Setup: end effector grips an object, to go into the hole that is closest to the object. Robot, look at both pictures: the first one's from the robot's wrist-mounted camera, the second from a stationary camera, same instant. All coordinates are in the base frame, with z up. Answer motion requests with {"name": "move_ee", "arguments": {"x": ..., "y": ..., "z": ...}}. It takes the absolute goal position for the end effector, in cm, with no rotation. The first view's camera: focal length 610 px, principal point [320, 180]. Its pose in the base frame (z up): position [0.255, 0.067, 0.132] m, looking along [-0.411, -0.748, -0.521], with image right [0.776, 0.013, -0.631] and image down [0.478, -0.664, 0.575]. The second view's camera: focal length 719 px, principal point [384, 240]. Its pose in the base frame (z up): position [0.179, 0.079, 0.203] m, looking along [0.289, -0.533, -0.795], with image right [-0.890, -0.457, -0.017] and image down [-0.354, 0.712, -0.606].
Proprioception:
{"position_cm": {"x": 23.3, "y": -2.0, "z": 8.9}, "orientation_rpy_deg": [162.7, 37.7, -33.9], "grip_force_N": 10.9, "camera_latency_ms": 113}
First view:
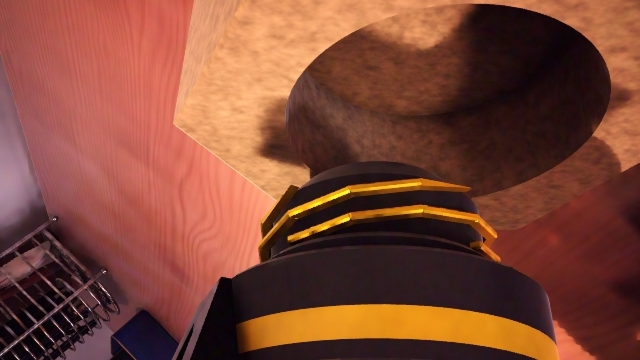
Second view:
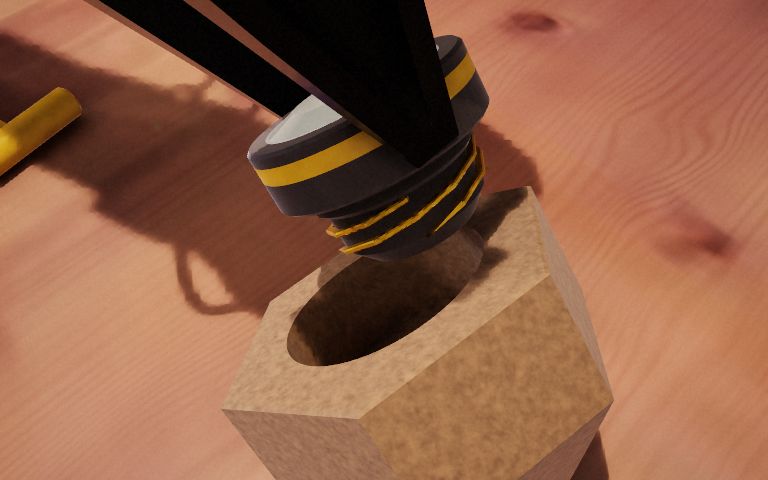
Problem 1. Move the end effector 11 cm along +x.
{"name": "move_ee", "arguments": {"x": 34.3, "y": -2.0, "z": 8.9}}
